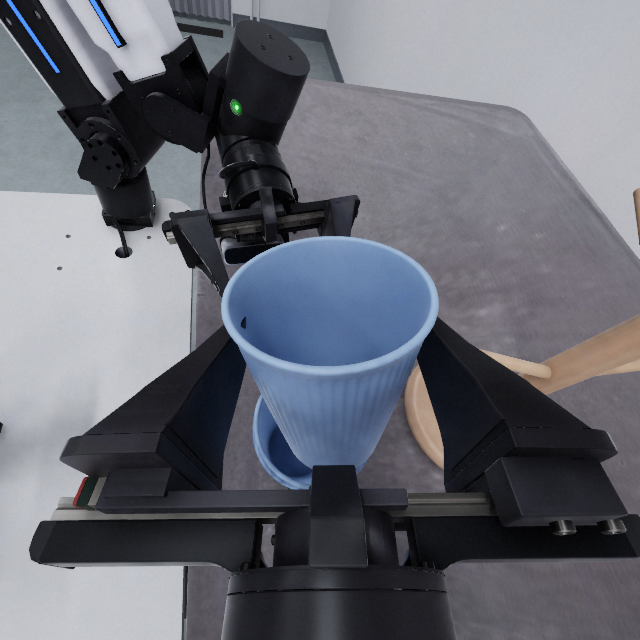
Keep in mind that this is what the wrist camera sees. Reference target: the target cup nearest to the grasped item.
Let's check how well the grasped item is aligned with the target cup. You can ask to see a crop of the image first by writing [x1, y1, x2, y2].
[250, 210, 620, 580]
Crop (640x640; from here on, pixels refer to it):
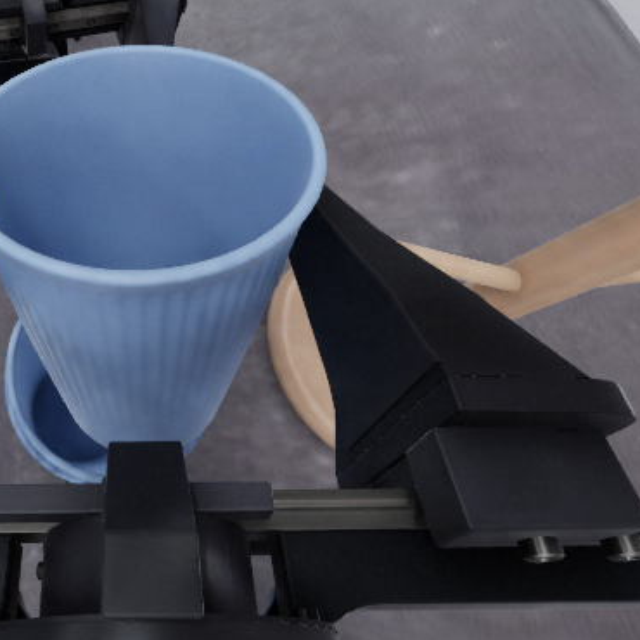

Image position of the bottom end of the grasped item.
(142, 376)

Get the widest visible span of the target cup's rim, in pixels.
207

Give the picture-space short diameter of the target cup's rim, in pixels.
196

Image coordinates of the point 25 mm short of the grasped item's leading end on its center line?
(141, 337)

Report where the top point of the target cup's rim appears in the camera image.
(115, 269)

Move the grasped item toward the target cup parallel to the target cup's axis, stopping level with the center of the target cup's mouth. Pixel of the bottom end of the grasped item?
(132, 386)

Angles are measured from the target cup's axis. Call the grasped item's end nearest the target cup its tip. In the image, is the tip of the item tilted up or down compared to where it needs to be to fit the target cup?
down

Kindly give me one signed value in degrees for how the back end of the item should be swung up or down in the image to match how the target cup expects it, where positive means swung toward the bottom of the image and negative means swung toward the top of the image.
+17°

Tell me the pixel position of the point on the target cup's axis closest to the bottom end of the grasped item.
(124, 352)

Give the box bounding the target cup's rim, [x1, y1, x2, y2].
[13, 270, 210, 476]

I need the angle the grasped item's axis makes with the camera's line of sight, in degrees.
29

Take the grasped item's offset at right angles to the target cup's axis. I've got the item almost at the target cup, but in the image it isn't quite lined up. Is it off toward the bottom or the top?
bottom

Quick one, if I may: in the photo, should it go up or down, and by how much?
Up, 8.2 mm

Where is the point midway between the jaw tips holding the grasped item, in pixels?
(135, 173)

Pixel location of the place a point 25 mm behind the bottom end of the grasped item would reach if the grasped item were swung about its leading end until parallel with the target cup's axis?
(160, 359)

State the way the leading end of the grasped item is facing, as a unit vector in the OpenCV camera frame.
[0.04, 0.73, 0.68]

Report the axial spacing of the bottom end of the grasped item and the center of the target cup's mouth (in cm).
1.76

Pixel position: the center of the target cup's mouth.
(115, 363)

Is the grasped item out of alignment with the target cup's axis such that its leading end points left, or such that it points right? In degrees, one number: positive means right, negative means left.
13

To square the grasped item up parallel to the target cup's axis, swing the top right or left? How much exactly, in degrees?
13 degrees right
